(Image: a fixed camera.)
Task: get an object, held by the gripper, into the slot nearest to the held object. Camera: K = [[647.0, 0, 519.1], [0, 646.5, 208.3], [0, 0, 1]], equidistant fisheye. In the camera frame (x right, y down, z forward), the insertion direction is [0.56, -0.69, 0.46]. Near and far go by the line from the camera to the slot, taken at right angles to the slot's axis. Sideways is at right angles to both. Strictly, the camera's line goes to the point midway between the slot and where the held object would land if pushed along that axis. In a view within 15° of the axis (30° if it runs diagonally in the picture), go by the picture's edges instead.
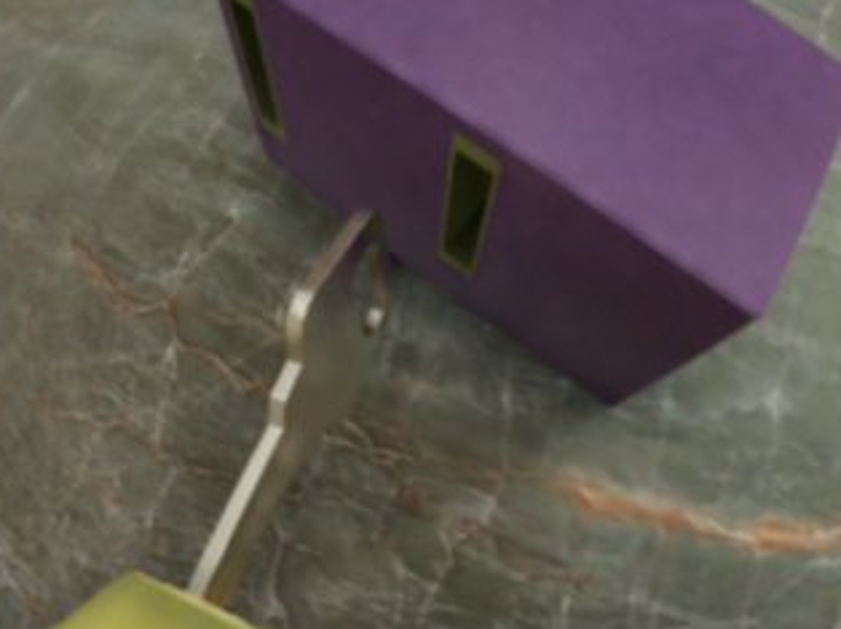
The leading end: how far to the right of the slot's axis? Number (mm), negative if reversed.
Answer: -4.6
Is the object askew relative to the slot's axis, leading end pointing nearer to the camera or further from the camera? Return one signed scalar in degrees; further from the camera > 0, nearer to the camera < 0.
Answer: +16
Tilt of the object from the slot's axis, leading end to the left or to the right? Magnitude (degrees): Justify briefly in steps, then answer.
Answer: Leading end at [383, 255]
30 mm back along its center line: [263, 483]
If it were straight, that would be at [216, 453]
The difference has a component of 55.2 px to the right
At about 9.8 px/mm, that's 55.2 / 9.8 = 5.6 mm
Its tail end leans asin(5.6 / 30) = 11° that way, so its leading end points to the left
So: 11° left
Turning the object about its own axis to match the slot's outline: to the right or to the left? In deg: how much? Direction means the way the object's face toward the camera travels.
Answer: 11° right
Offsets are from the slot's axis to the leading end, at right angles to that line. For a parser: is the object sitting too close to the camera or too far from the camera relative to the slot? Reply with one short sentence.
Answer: It is too close to the camera.
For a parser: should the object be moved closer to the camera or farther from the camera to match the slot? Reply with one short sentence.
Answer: It should be moved farther from the camera.
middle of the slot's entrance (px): [463, 218]
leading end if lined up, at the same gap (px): [405, 288]
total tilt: 19°
